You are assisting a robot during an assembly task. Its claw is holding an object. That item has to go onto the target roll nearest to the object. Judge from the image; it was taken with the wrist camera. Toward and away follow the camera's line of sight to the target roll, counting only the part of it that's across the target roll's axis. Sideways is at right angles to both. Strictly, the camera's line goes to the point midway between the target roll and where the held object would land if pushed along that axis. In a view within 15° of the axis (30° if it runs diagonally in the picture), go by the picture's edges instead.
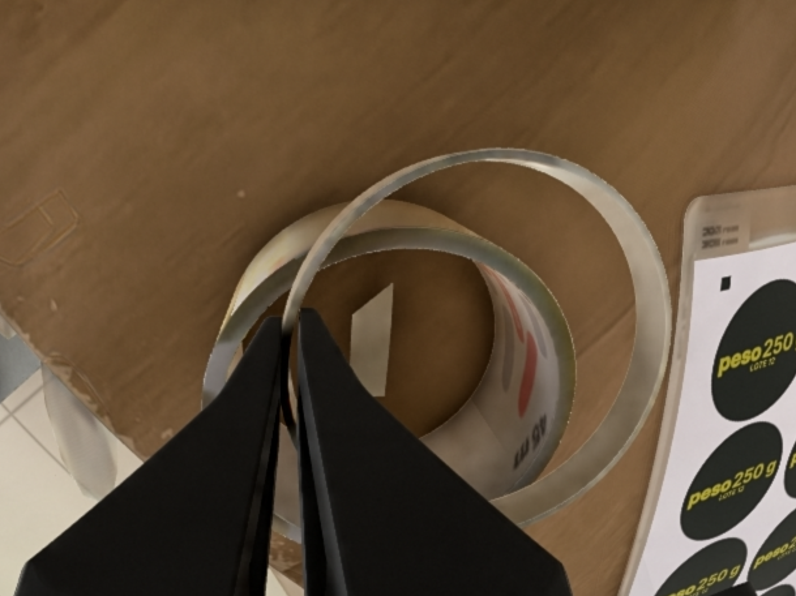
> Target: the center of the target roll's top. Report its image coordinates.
(398, 415)
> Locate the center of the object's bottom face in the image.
(477, 347)
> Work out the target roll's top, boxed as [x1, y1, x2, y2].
[201, 225, 577, 557]
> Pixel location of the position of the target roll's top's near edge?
(301, 252)
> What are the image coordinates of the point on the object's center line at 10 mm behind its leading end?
(492, 360)
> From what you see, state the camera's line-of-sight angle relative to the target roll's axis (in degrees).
30 deg
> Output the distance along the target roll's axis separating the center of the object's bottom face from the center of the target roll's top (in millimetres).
5.0 mm
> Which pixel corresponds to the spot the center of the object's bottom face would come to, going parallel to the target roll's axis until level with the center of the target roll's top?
(471, 339)
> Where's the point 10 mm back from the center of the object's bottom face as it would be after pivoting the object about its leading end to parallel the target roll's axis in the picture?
(492, 364)
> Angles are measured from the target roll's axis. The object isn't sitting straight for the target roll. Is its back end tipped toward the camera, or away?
Toward
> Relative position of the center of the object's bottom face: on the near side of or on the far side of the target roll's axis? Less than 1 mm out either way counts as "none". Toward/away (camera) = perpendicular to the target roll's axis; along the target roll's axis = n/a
near side
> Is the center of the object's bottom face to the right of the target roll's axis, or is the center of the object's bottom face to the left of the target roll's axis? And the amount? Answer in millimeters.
right, 22.7 mm
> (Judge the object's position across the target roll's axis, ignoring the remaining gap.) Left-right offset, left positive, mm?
-22.7 mm
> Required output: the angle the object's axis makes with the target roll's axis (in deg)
5 deg
